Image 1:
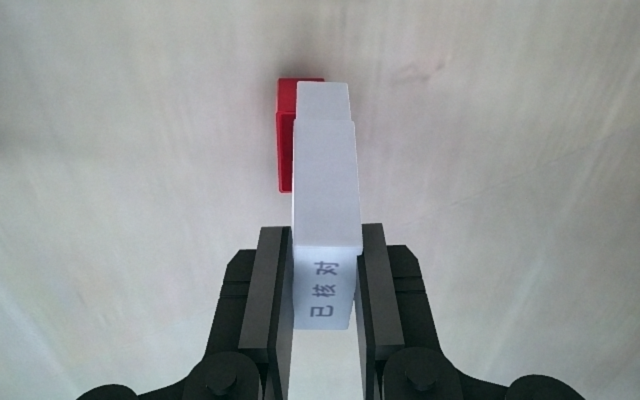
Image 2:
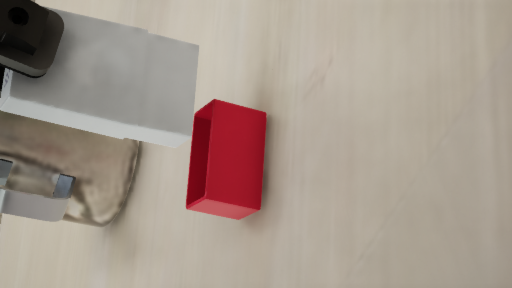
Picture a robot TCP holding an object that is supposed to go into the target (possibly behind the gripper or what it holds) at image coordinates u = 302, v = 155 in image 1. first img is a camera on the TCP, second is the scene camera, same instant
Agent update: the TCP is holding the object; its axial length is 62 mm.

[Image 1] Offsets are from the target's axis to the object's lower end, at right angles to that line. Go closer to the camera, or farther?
Farther.
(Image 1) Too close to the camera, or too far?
Too close.
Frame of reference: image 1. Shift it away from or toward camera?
Away
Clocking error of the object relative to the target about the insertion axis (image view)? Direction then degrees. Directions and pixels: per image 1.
CW 2 deg
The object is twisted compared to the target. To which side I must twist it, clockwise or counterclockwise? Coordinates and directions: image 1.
Counterclockwise
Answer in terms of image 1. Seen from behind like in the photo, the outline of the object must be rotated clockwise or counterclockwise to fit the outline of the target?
counterclockwise
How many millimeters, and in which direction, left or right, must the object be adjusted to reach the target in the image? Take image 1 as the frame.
6.1 mm, left
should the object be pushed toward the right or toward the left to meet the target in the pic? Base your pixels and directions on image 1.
toward the left
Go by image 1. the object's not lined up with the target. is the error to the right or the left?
to the right
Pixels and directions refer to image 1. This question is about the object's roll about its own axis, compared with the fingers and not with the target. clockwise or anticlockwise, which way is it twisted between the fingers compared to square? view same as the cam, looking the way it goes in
clockwise
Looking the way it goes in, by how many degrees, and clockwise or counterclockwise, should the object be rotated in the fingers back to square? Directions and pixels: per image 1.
It should be rotated 6° counterclockwise back to square.
